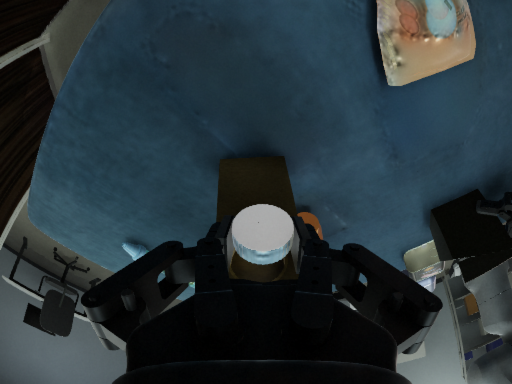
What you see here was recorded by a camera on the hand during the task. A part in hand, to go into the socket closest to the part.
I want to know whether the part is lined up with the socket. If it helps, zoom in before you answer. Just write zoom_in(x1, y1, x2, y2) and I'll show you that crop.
zoom_in(210, 210, 320, 320)
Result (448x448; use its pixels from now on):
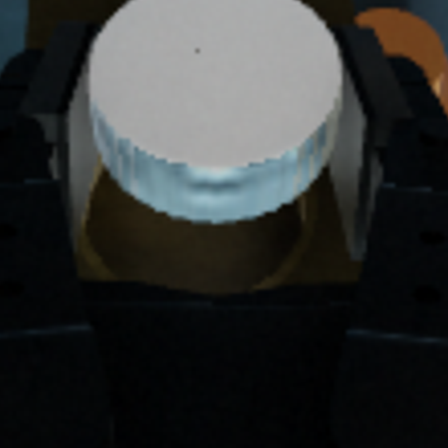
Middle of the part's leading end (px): [214, 119]
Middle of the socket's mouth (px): [193, 198]
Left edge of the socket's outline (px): [81, 196]
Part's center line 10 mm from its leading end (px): [215, 80]
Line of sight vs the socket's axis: 25°
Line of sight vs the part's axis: 37°
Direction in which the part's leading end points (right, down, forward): [0.01, 0.74, 0.67]
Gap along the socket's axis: 21.2 mm
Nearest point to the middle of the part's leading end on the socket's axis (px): [192, 141]
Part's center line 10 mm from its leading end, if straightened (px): [215, 86]
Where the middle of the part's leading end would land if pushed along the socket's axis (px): [213, 177]
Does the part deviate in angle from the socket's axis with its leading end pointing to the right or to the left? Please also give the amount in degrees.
0°
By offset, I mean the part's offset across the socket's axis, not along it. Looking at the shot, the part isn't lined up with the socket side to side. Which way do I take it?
Left
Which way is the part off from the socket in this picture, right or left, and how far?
Right, 3.5 mm
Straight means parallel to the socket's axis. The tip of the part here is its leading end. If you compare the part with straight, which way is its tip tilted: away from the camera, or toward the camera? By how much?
Toward the camera, 7 degrees
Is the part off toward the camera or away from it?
away
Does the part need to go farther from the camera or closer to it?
Closer to the camera, by 4.2 mm.
